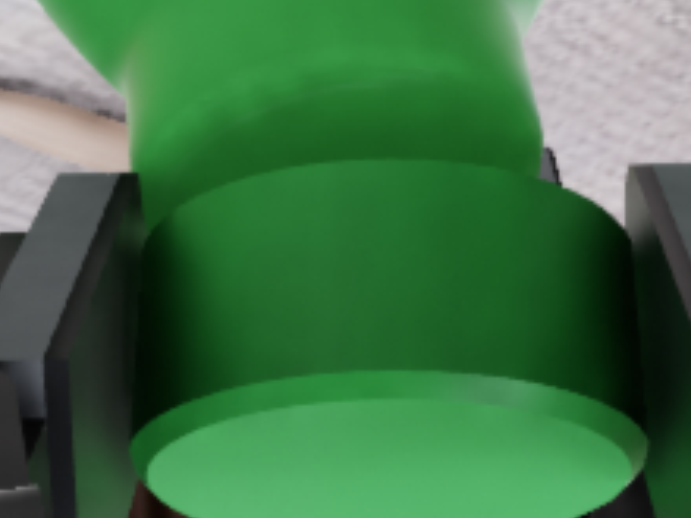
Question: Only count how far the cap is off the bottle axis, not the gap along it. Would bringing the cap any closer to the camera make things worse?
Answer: No
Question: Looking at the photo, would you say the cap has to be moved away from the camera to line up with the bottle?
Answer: No
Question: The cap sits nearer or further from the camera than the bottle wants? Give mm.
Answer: Further, 4.7 mm.
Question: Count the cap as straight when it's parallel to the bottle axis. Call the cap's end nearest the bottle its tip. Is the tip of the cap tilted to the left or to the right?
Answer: The tip is tilted to the right.
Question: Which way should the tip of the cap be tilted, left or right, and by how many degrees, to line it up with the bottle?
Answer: Left, 8 degrees
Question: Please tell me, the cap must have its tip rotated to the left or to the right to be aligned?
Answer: To the left.
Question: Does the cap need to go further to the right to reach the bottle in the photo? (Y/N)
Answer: N
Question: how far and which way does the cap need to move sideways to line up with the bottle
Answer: 2.7 mm left
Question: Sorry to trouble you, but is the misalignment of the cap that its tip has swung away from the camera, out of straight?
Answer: No
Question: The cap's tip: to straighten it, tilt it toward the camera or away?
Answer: Away, by 8°.
